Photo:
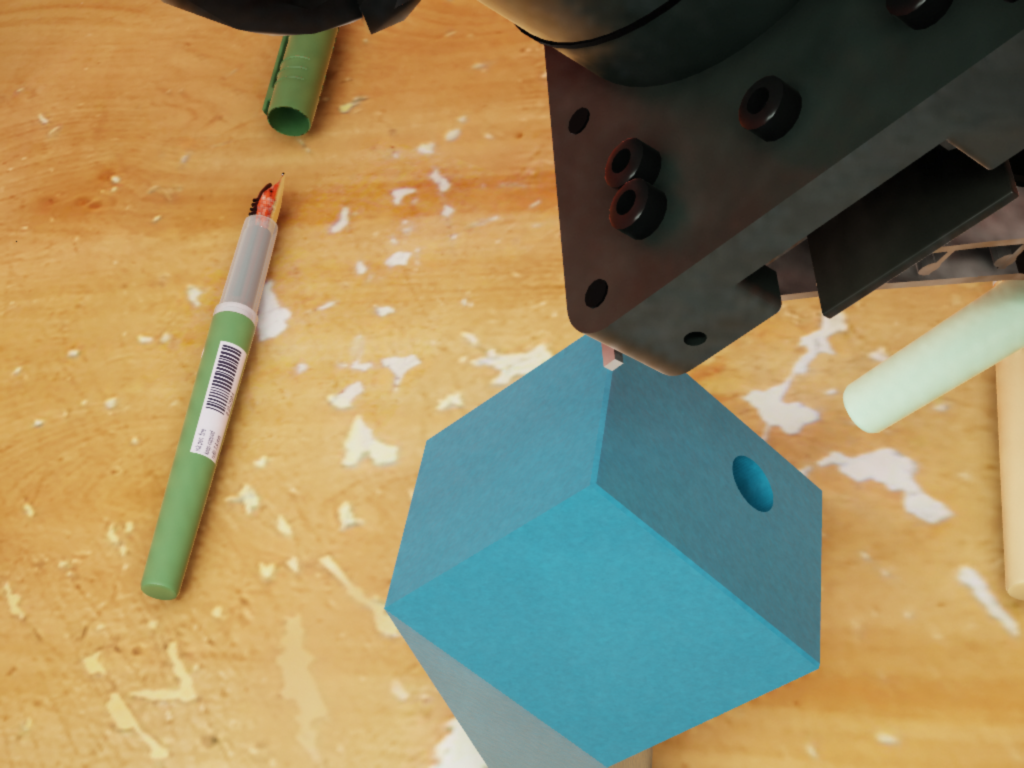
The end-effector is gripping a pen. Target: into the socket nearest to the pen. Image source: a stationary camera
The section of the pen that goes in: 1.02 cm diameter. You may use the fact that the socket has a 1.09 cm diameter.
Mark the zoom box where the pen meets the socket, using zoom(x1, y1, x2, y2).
zoom(524, 240, 1024, 740)
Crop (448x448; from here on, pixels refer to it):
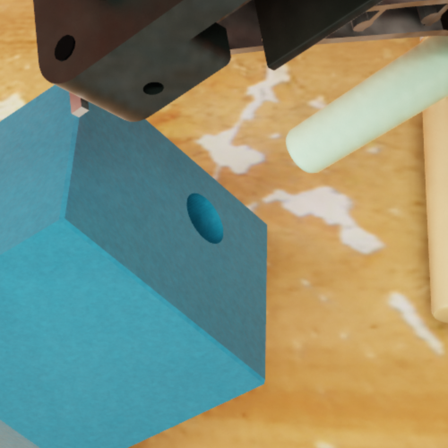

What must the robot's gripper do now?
Tilt the pen's rear end 2 degrees toward the bottom of the picture and 3 degrees to the far side, pivoting on its leading end. Move the pen 2 mm toward the bottom of the picture and 1 mm to the far side. Then push it straight in.
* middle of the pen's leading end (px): (300, 153)
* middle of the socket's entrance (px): (205, 218)
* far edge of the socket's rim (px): (216, 211)
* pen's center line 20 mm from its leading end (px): (385, 100)
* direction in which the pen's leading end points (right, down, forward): [-0.64, 0.49, 0.60]
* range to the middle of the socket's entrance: 30.6 cm
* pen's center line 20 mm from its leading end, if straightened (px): (389, 103)
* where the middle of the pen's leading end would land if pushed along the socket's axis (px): (198, 211)
